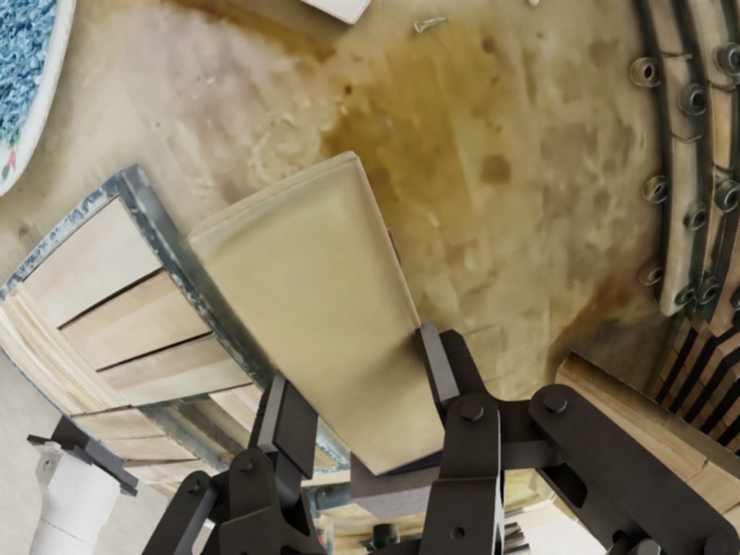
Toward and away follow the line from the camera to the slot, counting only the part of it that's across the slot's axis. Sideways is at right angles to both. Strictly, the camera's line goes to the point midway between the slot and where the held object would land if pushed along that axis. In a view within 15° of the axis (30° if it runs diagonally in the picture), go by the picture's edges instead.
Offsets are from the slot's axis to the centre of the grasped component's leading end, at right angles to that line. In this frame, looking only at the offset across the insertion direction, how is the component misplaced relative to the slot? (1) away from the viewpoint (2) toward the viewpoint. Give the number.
1
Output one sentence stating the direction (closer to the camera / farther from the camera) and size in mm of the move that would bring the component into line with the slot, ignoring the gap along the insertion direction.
Move it 2.5 mm closer to the camera.
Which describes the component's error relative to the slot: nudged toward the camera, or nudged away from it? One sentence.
It's nudged away from the camera.
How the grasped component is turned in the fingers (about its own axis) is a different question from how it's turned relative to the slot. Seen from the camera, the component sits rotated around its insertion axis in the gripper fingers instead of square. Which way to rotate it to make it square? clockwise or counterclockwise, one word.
clockwise
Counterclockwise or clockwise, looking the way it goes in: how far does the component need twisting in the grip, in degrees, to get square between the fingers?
clockwise, 8 degrees
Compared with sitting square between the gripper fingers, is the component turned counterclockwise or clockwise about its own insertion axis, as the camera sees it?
Counterclockwise
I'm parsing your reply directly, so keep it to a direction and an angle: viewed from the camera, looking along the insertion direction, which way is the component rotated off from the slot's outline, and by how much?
counterclockwise 12°
